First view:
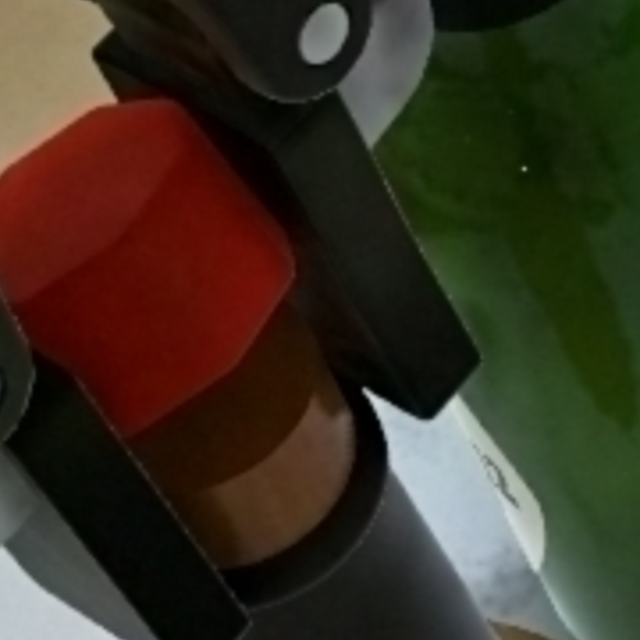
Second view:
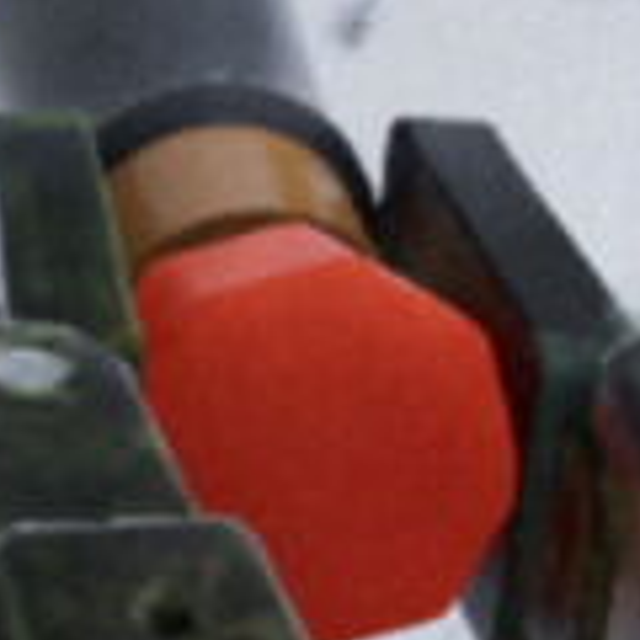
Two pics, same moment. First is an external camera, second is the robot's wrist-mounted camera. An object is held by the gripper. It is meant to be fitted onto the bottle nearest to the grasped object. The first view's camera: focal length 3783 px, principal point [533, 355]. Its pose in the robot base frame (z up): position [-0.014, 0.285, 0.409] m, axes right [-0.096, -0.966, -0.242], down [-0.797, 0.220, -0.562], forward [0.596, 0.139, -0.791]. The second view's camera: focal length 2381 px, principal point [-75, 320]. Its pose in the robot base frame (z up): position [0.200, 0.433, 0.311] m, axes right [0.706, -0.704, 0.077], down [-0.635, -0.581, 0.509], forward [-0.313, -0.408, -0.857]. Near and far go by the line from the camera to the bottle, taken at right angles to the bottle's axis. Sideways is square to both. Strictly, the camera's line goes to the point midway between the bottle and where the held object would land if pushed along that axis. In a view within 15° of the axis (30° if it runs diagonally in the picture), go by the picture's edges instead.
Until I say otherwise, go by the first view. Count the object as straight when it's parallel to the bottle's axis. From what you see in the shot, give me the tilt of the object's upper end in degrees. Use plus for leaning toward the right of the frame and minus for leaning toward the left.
-10°
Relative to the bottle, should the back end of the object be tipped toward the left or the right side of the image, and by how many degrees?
Toward the right side, 10 degrees
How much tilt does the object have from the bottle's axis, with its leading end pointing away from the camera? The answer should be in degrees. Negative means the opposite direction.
-22
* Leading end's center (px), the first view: [165, 328]
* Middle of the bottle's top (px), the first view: [194, 385]
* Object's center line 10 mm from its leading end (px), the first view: [88, 239]
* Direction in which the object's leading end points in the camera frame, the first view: [0.53, 0.67, 0.52]
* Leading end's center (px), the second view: [271, 417]
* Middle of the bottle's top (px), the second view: [247, 343]
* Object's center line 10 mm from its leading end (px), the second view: [306, 443]
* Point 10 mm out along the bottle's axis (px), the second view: [278, 426]
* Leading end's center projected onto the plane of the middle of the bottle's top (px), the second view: [246, 349]
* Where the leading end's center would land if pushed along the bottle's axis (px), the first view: [199, 388]
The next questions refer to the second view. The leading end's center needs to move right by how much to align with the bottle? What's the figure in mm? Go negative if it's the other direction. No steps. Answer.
0.2
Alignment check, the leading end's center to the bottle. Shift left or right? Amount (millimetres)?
Right, 0.2 mm
